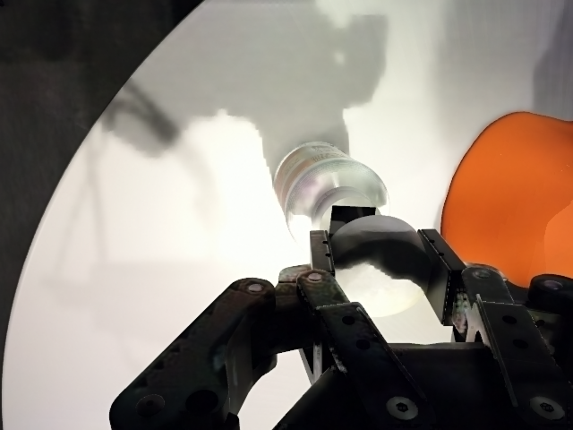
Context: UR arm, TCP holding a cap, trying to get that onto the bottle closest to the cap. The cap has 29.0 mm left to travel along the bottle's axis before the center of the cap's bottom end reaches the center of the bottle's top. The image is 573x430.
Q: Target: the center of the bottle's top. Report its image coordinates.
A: (351, 228)
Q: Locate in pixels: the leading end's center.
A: (373, 255)
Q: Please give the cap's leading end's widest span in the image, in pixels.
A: 98
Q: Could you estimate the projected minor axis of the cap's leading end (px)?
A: 75
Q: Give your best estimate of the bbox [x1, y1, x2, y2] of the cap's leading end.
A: [324, 215, 422, 291]
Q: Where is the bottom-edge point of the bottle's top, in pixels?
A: (349, 258)
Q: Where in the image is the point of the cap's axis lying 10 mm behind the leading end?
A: (377, 271)
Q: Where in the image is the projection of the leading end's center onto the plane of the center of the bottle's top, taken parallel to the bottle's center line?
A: (353, 230)
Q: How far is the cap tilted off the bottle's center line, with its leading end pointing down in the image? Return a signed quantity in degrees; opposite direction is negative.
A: -14.8
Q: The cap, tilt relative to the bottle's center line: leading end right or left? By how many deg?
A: 7.4 degrees right
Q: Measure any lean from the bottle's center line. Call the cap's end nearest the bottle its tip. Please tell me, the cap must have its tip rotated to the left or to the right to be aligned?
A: To the left.
